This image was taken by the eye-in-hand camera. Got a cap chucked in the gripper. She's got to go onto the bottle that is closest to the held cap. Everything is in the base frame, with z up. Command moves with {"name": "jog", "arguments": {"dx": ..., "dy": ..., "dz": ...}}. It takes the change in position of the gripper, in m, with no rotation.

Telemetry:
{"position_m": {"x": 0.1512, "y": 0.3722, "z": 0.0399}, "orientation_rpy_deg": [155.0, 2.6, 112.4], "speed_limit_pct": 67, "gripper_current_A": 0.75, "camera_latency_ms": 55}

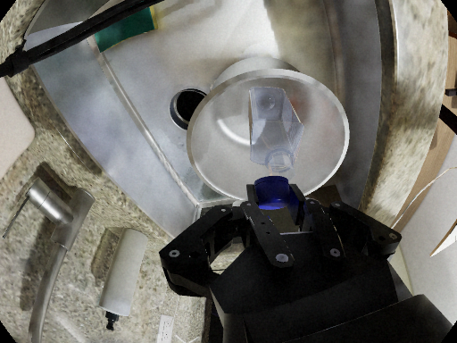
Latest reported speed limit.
67%
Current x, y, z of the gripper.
{"x": 0.1512, "y": 0.3722, "z": 0.0399}
